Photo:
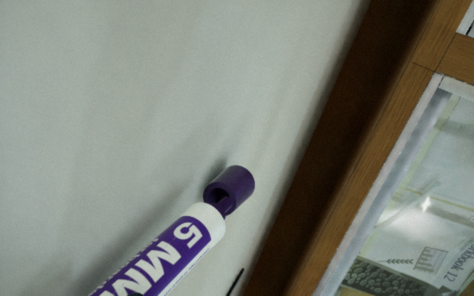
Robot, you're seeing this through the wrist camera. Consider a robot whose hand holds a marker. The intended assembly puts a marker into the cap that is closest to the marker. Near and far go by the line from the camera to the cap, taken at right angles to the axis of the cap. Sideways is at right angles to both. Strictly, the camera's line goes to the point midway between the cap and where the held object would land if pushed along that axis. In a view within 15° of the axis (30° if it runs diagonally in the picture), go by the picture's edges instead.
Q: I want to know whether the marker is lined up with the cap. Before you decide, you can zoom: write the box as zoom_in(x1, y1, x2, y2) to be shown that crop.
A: zoom_in(180, 180, 280, 280)
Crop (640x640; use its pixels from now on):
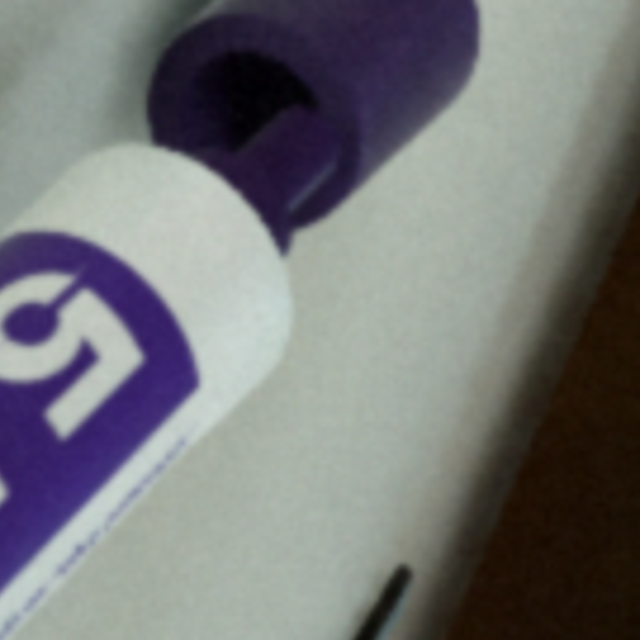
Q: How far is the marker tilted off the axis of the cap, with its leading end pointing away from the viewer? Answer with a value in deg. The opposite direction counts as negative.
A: -10
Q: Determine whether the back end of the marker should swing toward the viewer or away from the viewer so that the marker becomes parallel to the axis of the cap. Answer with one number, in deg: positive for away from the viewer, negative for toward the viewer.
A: -10
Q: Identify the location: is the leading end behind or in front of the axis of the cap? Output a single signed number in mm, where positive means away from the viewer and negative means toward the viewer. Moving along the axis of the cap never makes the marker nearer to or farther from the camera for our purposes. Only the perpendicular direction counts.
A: -8.9
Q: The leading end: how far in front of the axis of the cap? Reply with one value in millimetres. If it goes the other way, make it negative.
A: 8.9
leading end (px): [321, 126]
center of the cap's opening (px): [251, 126]
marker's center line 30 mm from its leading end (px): [70, 364]
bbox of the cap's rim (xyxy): [179, 52, 325, 200]
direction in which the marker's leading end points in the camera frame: [0.46, -0.35, 0.82]
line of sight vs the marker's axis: 41°
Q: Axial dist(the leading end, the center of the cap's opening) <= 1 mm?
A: no
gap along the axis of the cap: 7.9 mm
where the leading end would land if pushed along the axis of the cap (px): [363, 85]
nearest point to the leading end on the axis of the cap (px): [205, 168]
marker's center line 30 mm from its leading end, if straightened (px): [124, 318]
